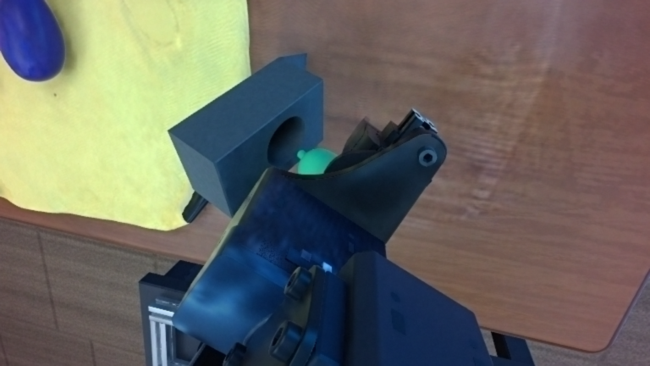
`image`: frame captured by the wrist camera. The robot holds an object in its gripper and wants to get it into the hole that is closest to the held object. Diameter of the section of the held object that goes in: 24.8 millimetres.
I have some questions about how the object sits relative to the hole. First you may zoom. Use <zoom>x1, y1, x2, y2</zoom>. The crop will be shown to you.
<zoom>240, 80, 350, 190</zoom>
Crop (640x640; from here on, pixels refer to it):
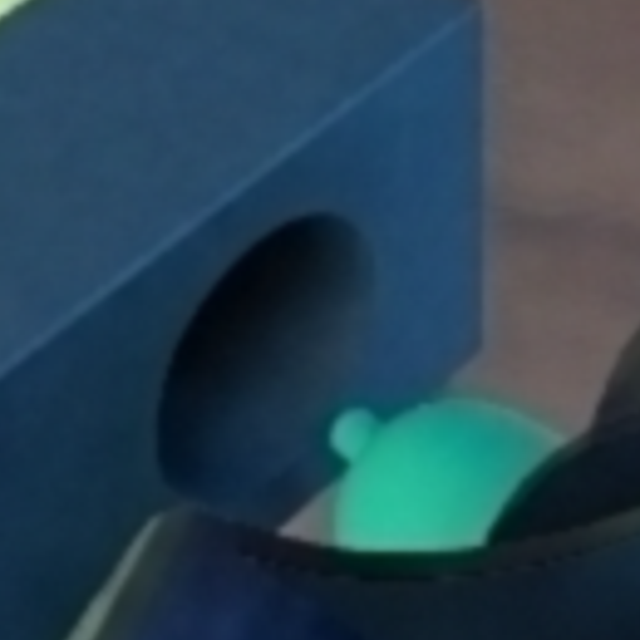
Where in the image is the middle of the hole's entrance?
[270, 363]
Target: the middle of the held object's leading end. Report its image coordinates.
[346, 425]
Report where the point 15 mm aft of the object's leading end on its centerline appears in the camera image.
[453, 519]
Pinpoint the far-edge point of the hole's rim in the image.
[337, 404]
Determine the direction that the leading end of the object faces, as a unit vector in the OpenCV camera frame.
[-0.64, -0.57, 0.51]
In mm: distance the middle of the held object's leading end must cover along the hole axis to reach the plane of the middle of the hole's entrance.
3.2 mm
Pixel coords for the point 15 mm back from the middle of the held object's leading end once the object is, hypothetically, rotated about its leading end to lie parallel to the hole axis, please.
[479, 505]
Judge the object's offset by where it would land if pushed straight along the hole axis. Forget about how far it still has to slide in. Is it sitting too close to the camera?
No
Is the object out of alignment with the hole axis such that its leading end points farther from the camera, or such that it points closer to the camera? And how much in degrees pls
Farther, 9°
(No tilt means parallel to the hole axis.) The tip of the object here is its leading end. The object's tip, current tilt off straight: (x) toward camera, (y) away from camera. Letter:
y
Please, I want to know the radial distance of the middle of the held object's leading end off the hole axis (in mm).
11.3 mm
